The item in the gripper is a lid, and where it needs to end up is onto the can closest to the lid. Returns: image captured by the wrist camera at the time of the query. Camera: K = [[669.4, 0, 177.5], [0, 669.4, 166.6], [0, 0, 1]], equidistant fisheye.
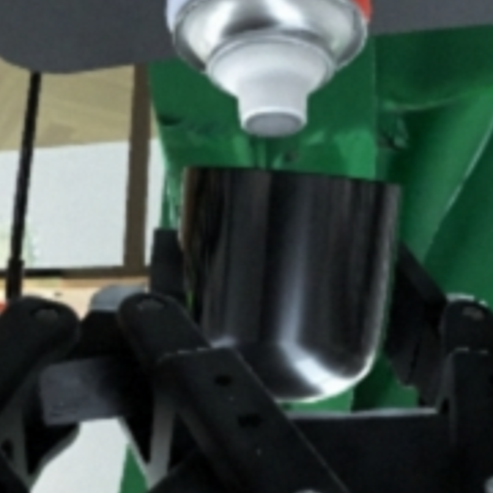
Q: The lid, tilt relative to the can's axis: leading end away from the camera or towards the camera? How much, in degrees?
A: Towards, 17.3°
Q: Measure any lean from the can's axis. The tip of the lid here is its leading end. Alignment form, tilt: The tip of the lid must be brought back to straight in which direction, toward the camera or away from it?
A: The tip must be brought back 17.3° away from the camera.
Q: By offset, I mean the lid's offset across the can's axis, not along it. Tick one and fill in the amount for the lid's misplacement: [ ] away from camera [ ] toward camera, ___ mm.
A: Away from camera, 6.9 mm
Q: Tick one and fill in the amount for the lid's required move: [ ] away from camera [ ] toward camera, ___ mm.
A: Toward camera, 6.9 mm
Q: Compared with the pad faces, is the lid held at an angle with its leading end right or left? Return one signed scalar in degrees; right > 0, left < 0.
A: 2.5
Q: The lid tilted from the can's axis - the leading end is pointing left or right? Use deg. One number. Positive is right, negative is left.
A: 7.1
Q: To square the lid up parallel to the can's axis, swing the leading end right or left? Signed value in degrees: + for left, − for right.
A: 7.1
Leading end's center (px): (293, 177)
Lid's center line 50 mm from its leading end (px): (271, 380)
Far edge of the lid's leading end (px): (296, 183)
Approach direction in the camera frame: [0.02, -0.93, 0.36]
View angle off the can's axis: 65.2°
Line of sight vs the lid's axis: 86.9°
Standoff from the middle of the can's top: 10.9 mm
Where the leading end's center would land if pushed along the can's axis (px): (291, 136)
